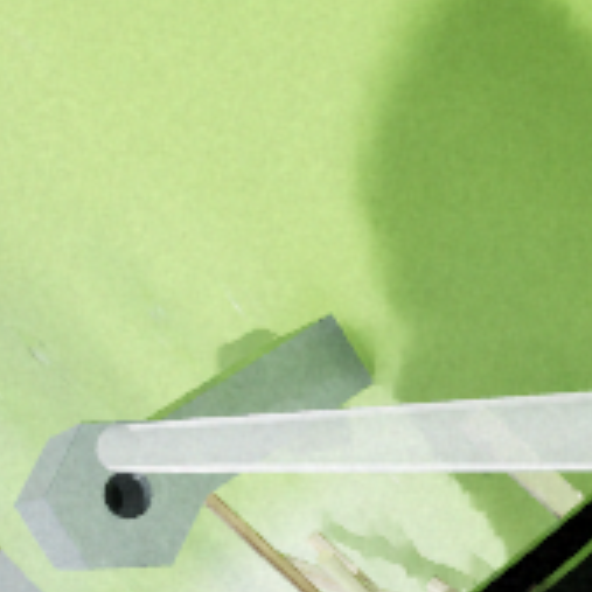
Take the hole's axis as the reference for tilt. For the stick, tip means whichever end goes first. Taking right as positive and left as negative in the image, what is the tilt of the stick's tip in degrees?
-10°
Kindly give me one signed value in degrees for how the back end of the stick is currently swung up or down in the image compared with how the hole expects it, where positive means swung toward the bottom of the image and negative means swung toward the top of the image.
+3°
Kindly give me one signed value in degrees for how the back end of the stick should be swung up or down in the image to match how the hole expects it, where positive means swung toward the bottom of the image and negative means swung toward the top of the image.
-3°
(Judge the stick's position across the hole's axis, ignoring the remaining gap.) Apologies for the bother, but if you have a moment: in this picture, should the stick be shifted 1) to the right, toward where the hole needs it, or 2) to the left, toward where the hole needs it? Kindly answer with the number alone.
1
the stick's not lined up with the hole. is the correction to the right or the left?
to the right
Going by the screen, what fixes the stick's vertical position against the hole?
Bring it lower
